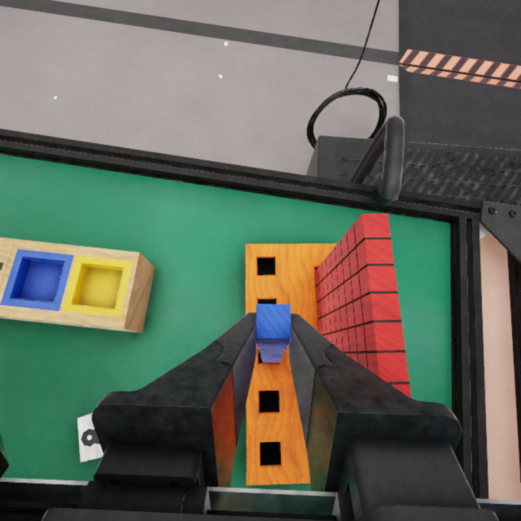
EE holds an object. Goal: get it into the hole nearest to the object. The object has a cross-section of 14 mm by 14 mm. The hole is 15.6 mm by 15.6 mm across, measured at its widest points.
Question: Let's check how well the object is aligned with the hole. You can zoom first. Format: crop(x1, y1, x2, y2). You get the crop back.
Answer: crop(220, 300, 320, 400)
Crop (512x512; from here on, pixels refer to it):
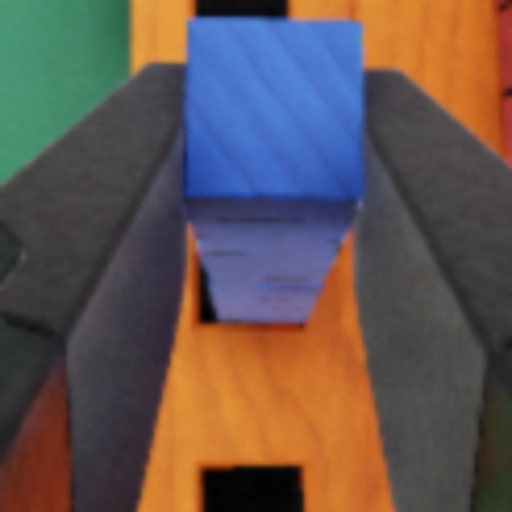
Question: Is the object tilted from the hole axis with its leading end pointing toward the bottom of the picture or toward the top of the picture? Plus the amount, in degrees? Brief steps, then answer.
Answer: Leading end at (262, 273)
50 mm back along its center line: (265, 237)
If it were straight, that would be at (291, 271)
The difference has a component of 34.4 px toward the top of the picture
At about 8.22 px/mm, that's 34.4 / 8.22 = 4.2 mm
Its back end leans asin(4.2 / 50) = 5° that way, so its leading end points toward the bottom of the picture
So: Down, 5 degrees
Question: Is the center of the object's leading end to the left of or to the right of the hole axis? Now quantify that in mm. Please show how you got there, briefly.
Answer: Leading end at (262, 273), hole at (248, 271)
Gap along the axis ≈ 3.3 mm
Pushed straight in, it lands at (261, 274)
Its miss has a component of 13.3 px to the right
Scale that way ≈ 6.39 px/mm
Offset = 13.3 / 6.39 = 2.1 mm
So: Right, 2.1 mm
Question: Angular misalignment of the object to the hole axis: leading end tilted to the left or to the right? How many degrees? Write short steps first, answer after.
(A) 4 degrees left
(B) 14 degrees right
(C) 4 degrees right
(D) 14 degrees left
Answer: Leading end at (262, 273)
50 mm back along its center line: (265, 237)
If it were straight, that would be at (291, 271)
The difference has a component of 25.2 px to the left
At about 7.87 px/mm, that's 25.2 / 7.87 = 3.2 mm
Its back end leans asin(3.2 / 50) = 4° that way, so its leading end points to the right
So: C
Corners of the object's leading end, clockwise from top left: (218, 226), (308, 228), (308, 322), (216, 320)
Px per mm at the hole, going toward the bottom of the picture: 6.7
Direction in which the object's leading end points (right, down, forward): [0.02, 0.35, 0.94]
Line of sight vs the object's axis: 5 degrees
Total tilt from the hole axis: 6 degrees
